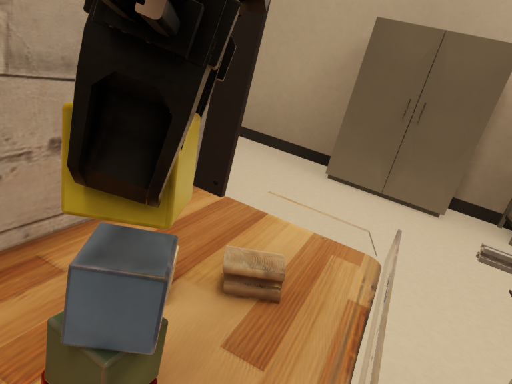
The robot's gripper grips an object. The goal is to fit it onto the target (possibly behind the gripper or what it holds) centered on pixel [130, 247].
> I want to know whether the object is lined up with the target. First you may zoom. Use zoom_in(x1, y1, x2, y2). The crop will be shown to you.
zoom_in(0, 124, 260, 384)
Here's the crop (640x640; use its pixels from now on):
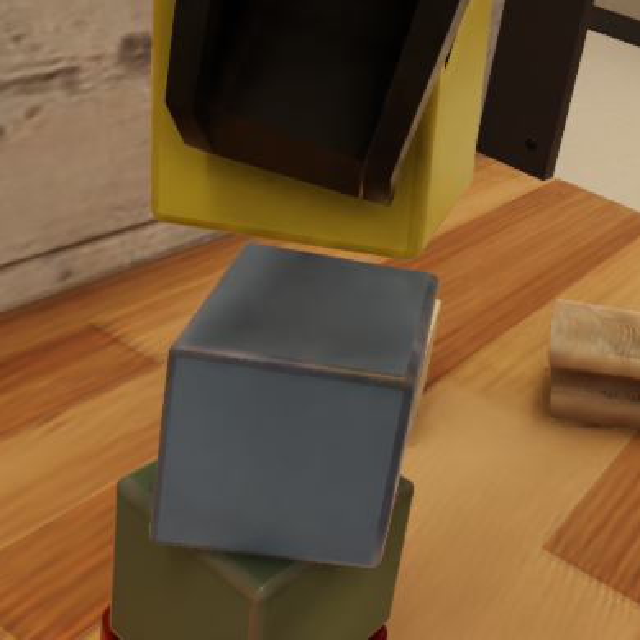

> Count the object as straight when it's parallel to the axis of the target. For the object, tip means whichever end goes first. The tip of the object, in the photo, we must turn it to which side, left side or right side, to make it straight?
left

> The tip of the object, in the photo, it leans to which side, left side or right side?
right

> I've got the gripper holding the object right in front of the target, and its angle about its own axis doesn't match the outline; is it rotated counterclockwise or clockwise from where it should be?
It's rotated 8° clockwise from where it should be.

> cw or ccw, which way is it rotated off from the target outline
cw

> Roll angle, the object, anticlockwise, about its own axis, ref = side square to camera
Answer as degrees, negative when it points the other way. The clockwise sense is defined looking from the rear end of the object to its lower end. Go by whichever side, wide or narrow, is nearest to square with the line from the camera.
-19

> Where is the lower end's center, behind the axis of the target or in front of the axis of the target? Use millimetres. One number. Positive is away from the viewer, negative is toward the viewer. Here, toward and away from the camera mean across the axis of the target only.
-6.0

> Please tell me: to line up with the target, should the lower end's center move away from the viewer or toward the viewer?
Away

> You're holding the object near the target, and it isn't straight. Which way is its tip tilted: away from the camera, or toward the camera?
toward
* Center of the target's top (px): x=322, y=304
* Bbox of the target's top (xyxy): [165, 237, 441, 384]
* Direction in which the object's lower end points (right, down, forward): [-0.15, 0.95, 0.28]
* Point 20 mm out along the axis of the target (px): x=342, y=170

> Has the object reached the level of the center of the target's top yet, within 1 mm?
No
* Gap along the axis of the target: 18.0 mm
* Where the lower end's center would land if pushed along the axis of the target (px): x=312, y=327
